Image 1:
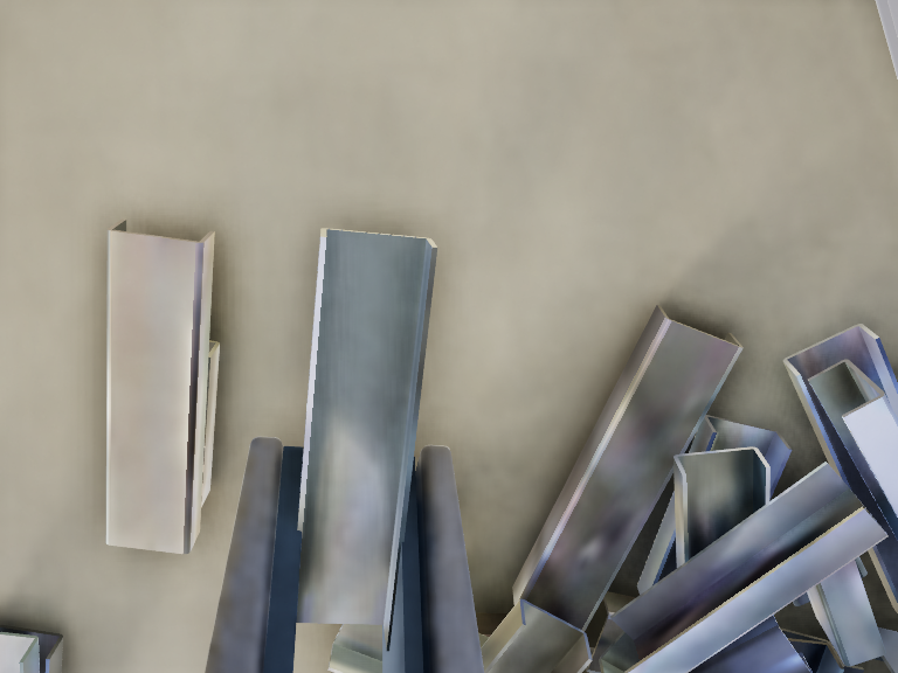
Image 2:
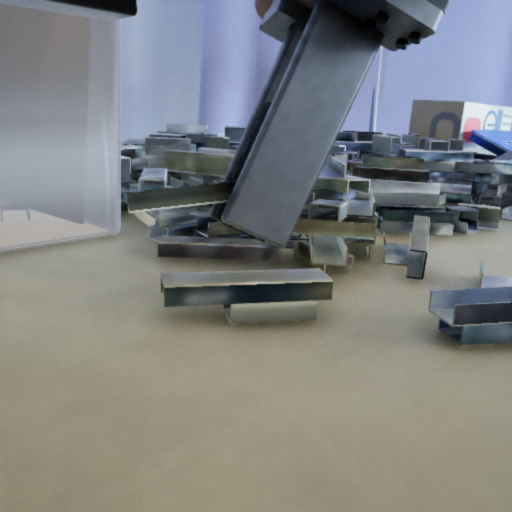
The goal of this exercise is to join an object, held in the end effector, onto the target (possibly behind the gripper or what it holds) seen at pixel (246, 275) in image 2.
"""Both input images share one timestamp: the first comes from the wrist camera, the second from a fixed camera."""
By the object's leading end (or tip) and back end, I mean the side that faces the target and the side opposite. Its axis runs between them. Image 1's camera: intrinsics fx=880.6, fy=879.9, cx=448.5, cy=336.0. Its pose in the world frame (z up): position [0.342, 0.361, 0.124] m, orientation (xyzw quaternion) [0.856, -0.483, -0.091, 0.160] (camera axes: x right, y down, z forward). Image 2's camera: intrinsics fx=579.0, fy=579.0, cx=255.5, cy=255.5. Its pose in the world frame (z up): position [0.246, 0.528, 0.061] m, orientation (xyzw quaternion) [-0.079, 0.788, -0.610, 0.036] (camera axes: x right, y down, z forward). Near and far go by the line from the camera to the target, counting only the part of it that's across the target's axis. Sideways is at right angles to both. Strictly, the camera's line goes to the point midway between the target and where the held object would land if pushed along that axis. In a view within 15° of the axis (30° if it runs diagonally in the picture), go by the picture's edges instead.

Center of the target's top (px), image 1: (150, 404)
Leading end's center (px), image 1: (356, 438)
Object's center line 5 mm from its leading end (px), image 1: (358, 455)
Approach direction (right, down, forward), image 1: [0.00, -0.36, 0.93]
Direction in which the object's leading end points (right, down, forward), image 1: [-0.14, -0.27, 0.95]
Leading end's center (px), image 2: (206, 203)
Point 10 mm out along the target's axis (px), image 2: (247, 242)
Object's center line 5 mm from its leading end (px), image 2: (205, 188)
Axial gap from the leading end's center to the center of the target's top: 16 mm
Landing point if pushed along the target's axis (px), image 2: (206, 250)
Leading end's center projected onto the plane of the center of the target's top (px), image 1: (368, 384)
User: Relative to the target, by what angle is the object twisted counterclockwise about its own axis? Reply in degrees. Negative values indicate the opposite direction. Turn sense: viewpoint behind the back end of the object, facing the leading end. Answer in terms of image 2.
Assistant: 1
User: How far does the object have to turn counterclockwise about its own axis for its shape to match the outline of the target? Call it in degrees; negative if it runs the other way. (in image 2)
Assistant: -1
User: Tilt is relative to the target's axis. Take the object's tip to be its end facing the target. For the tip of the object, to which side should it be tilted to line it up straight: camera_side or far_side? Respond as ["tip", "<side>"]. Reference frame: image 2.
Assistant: ["tip", "far_side"]
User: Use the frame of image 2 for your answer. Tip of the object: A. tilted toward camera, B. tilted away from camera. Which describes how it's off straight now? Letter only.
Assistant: A
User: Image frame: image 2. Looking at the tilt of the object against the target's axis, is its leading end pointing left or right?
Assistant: Right
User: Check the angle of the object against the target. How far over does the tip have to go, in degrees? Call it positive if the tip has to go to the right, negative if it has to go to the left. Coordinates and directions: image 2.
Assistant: -8°
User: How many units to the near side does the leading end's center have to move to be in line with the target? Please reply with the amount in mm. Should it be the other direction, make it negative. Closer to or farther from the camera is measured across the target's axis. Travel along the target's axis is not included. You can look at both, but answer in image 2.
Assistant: 28
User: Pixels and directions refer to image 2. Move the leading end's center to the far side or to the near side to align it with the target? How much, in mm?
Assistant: Near side, 28 mm
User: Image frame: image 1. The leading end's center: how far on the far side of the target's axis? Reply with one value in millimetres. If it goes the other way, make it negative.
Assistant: -17
